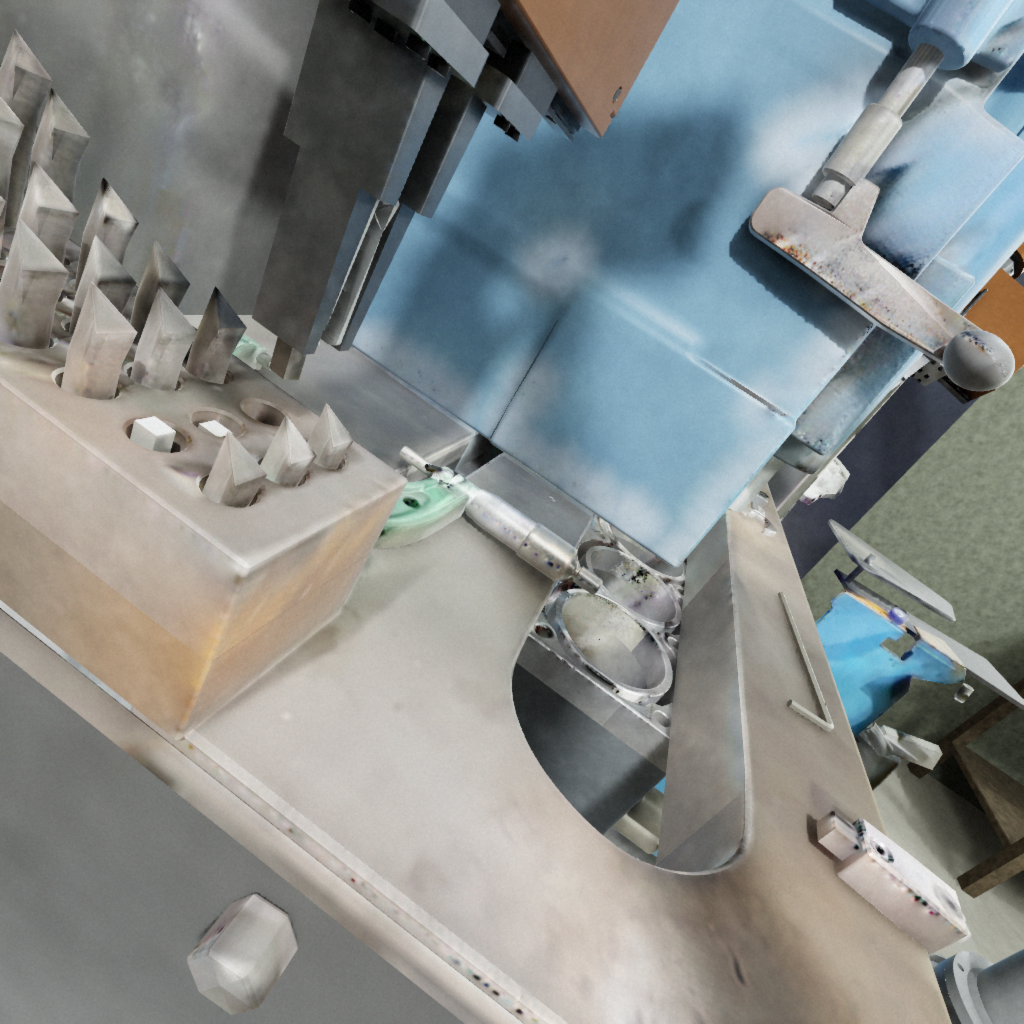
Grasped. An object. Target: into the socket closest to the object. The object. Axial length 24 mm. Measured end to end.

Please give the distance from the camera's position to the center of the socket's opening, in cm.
17.2 cm
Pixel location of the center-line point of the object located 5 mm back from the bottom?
(290, 356)
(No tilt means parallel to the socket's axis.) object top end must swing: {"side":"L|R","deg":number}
{"side":"R","deg":3}
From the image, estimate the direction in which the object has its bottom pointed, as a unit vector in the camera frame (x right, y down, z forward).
[-0.43, 0.80, 0.42]
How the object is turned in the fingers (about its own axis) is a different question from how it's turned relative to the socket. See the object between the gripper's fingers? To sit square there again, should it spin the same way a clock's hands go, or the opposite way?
It should spin the opposite way to a clock's hands, by 14°.
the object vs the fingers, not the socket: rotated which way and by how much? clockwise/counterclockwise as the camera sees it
clockwise, 14°
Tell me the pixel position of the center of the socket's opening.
(265, 412)
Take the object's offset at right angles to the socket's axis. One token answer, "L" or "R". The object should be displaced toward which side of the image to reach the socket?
L
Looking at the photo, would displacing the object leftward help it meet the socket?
Yes
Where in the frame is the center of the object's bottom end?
(285, 374)
